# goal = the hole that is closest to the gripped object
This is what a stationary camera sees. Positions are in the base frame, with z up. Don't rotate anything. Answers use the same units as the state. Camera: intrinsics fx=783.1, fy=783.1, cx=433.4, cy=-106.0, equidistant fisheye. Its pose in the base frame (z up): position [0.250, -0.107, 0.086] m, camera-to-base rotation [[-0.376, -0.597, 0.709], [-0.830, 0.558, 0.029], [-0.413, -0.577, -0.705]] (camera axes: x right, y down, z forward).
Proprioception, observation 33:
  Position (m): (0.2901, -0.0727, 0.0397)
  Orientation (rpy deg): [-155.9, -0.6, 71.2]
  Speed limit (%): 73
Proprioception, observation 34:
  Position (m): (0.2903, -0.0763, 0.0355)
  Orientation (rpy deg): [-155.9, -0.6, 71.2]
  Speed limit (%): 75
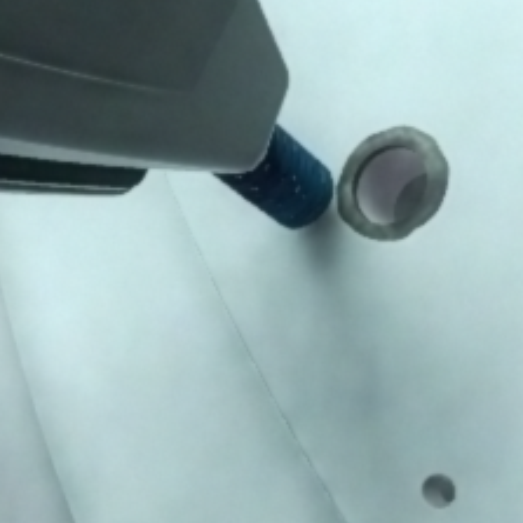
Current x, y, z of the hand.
(0.2903, -0.0763, 0.0355)
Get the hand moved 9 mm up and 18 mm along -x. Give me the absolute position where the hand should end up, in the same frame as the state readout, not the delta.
(0.2723, -0.0763, 0.0445)
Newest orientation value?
[-155.9, -0.6, 71.2]
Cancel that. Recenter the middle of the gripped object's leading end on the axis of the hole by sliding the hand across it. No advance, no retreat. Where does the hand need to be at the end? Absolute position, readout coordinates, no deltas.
(0.2881, -0.0846, 0.0355)
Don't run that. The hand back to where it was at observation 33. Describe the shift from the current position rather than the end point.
(-0.0002, 0.0036, 0.0042)
